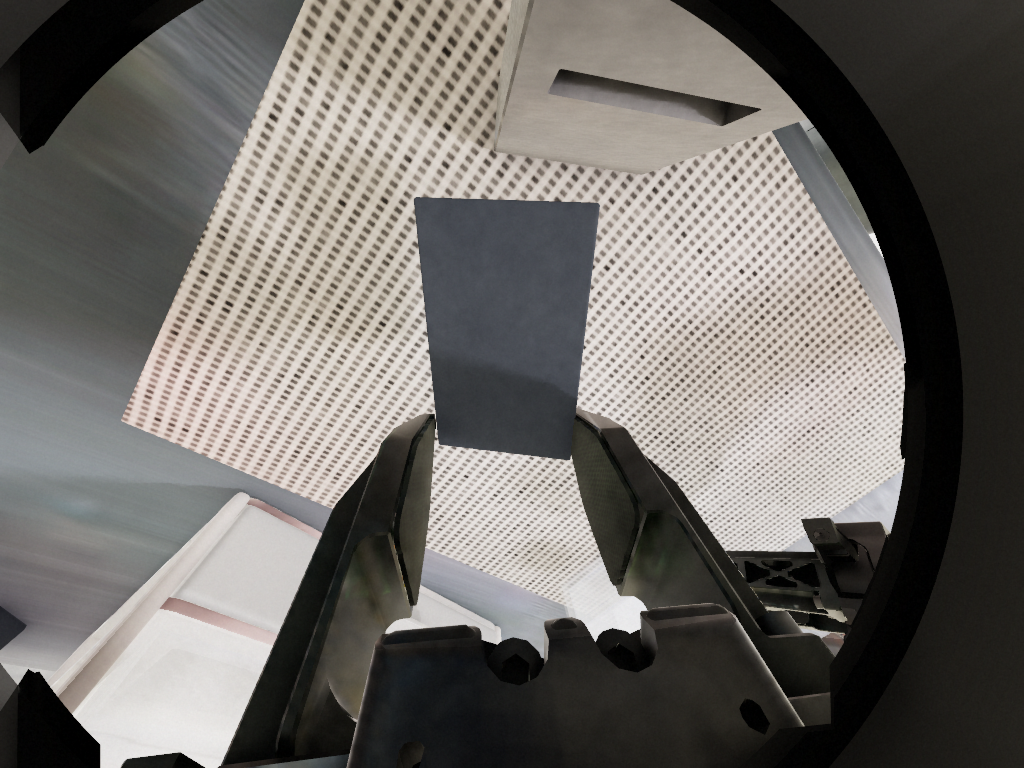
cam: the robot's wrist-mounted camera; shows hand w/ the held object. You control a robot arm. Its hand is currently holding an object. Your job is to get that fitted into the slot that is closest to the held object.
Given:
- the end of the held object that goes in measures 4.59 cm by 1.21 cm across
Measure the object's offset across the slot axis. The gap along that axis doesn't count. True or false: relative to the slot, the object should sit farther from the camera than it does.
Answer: True
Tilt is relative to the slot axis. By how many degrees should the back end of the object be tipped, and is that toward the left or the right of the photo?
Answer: 4°, toward the left.
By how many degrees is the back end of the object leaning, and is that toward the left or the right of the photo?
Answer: 4°, toward the right.
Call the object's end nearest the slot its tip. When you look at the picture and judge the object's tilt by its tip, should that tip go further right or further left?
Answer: The tip should go further right.
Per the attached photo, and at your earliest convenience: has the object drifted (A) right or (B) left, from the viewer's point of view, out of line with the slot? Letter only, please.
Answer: B
